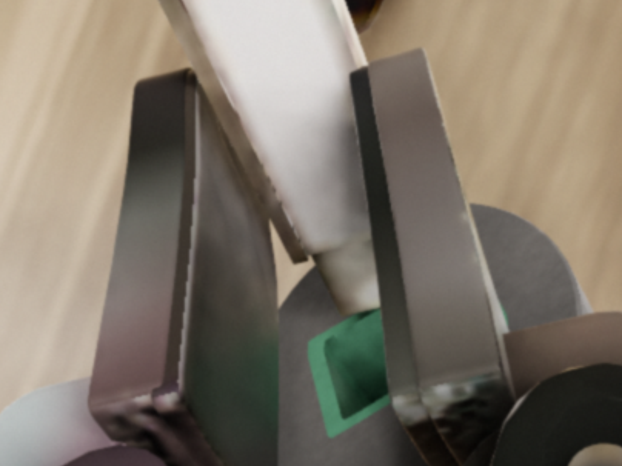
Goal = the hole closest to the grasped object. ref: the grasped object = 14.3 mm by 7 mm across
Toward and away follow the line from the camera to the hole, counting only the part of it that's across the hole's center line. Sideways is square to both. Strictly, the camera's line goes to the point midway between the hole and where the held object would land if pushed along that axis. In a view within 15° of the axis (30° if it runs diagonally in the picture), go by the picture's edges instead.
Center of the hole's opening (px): (404, 338)
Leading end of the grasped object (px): (385, 291)
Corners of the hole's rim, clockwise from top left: (321, 342), (459, 263), (495, 333), (342, 420)
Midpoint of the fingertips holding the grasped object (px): (311, 112)
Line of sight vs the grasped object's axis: 39 degrees
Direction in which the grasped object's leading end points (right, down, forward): [0.28, 0.78, 0.57]
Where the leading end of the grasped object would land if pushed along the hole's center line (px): (389, 297)

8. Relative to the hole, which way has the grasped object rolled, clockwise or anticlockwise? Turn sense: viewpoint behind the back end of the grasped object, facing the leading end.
Clockwise

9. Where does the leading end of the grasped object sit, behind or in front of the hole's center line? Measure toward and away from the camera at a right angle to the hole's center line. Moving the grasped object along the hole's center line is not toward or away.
Behind

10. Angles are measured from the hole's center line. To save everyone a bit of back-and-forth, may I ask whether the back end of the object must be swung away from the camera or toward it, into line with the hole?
Away

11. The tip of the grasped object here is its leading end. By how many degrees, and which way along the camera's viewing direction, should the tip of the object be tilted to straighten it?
9° toward the camera

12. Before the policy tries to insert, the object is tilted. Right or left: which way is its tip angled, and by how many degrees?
Left, 7 degrees

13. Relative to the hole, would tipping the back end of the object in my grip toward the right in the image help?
No
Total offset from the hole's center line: 7 mm
